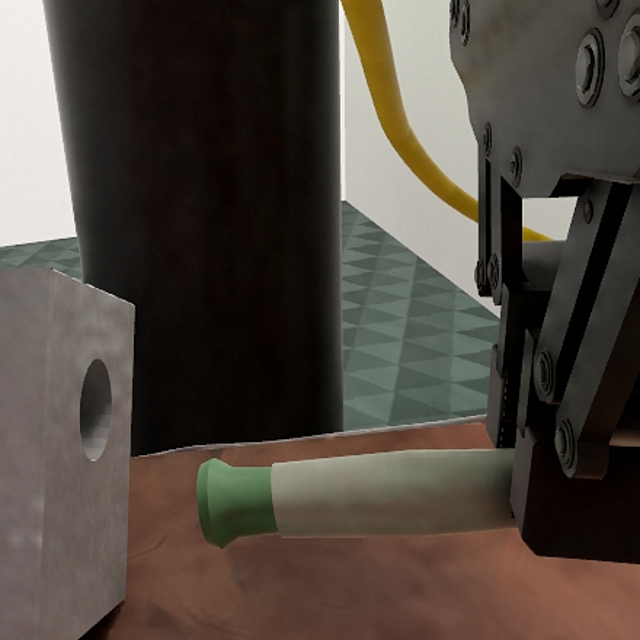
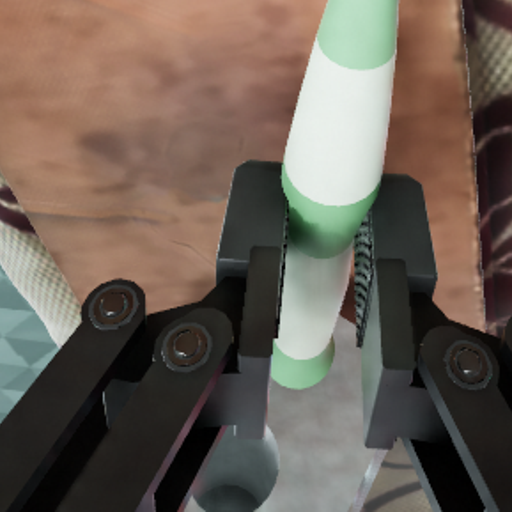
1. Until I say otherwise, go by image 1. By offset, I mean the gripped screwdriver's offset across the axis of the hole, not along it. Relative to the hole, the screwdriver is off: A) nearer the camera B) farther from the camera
A

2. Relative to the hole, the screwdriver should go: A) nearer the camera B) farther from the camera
B

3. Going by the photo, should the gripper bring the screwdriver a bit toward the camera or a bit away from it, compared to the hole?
A bit away from the camera, 2.1 mm.

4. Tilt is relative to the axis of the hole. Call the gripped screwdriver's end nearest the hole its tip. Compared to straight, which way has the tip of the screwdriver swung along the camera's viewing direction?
Away from the camera

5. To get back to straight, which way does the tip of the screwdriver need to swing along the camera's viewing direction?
Toward the camera

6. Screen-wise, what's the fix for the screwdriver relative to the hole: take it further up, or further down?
Take it further up on the screen.

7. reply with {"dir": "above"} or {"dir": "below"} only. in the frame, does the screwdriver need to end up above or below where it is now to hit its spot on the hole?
{"dir": "above"}

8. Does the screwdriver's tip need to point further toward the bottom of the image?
No
